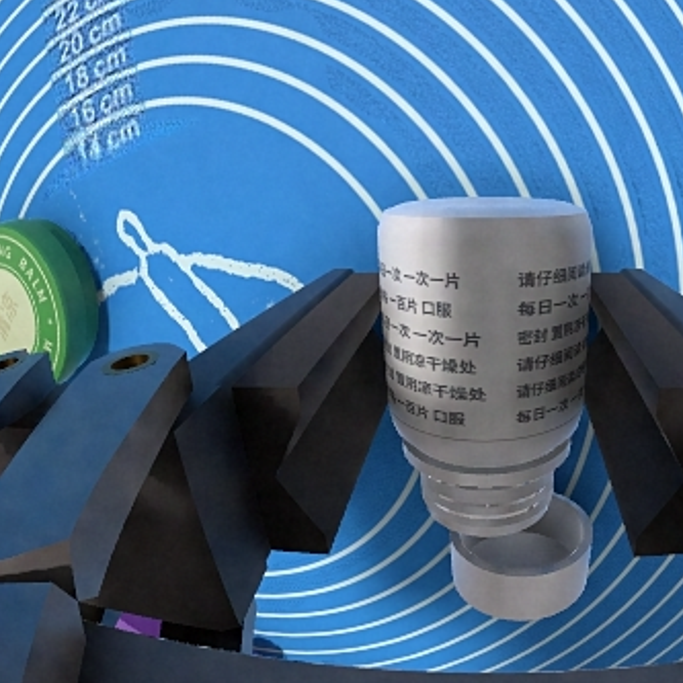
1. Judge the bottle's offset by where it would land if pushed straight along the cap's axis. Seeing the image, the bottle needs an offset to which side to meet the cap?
The right
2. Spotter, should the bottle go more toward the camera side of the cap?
No
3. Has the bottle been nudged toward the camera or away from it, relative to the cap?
Toward it
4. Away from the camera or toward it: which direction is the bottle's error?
Toward the camera.
